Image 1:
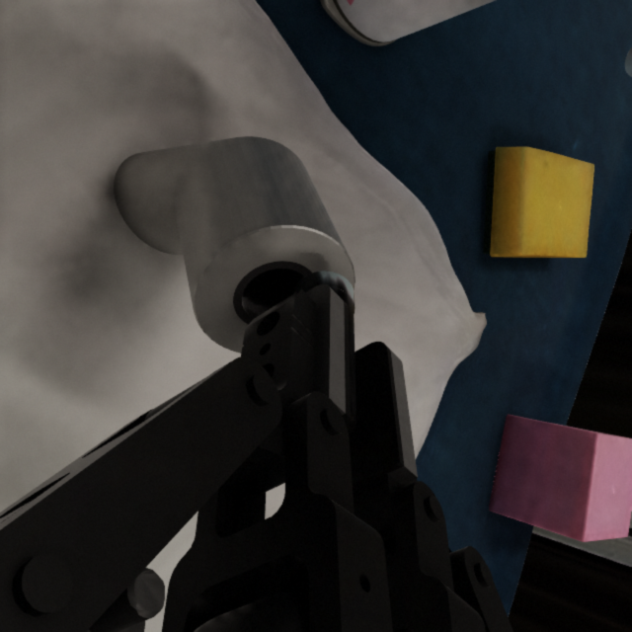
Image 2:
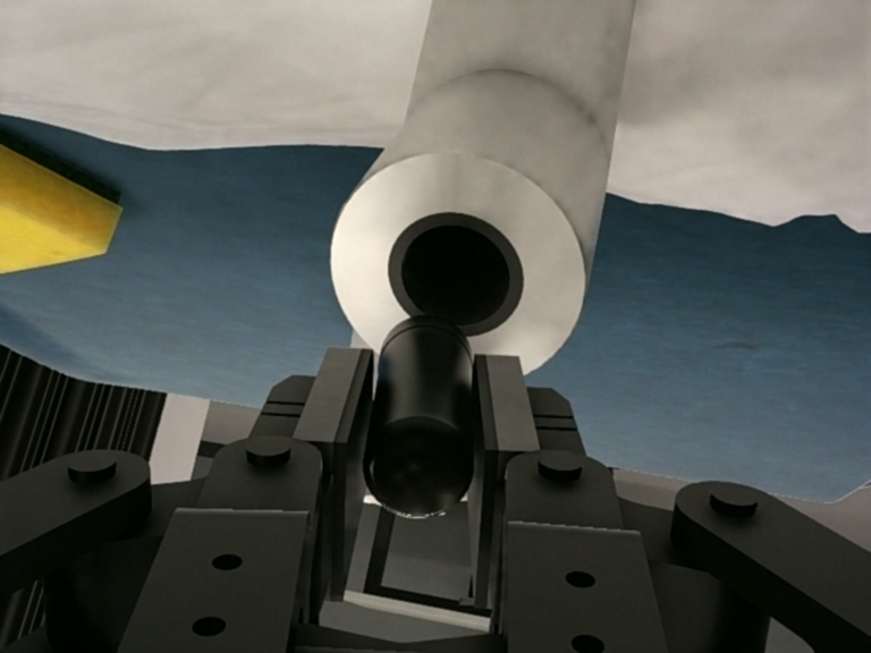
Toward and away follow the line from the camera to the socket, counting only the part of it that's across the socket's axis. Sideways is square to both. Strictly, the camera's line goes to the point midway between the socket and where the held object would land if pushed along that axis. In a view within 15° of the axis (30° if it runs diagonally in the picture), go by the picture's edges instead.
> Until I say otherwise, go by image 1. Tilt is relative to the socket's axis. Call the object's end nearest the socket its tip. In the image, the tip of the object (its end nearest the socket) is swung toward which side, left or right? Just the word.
right

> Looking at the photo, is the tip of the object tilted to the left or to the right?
To the right.

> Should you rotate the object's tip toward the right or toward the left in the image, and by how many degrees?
Toward the left, 15°

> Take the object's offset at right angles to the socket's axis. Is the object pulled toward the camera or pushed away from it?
pulled

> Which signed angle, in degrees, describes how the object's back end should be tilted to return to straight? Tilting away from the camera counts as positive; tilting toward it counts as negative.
+5°

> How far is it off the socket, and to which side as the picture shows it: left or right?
12 mm to the right

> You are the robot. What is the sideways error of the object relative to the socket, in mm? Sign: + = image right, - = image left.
+12 mm

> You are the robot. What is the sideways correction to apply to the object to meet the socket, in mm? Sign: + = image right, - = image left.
-12 mm
